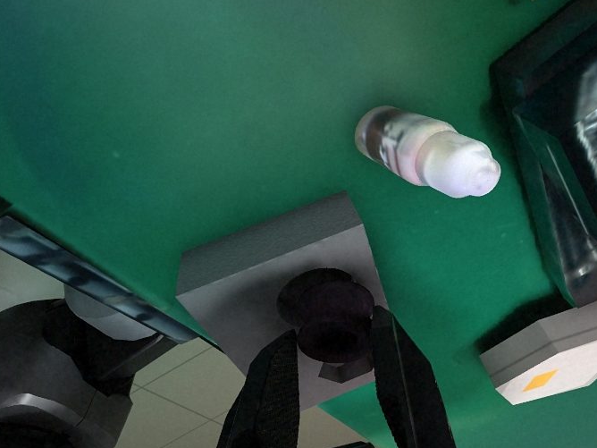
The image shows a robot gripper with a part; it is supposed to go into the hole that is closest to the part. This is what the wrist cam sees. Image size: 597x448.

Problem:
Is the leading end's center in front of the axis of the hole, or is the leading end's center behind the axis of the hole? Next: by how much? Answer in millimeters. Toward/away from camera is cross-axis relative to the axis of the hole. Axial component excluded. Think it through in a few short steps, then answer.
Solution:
Leading end at (336, 305), hole at (318, 299)
Gap along the axis ≈ 5.2 mm
Pushed straight in, it lands at (333, 296)
Its miss has a component of 1.8 px away from the viewer
Scale that way ≈ 1.5 px/mm
Offset = 1.8 / 1.5 = 1.2 mm
So: 1.2 mm behind
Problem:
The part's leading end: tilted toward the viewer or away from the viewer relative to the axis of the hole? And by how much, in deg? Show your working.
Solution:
If it were straight, the part would be seen about 52° from end-on
It's seen about 54° from end-on
Its back end leans 54 - 52 = 2° away from the viewer, so its leading end points toward the viewer
So: 2° toward
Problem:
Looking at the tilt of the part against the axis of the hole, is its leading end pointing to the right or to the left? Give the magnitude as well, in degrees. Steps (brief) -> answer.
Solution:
Leading end at (336, 305)
10 mm back along its center line: (337, 326)
If it were straight, that would be at (342, 325)
The difference has a component of 5.1 px to the left
At about 2.49 px/mm, that's 5.1 / 2.49 = 2.0 mm
Its back end leans asin(2.0 / 10) = 12° that way, so its leading end points to the right
So: 12° right
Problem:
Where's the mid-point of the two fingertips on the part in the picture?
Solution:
(337, 320)
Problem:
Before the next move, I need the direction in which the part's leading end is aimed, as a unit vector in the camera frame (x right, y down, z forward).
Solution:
[-0.05, -0.60, 0.80]
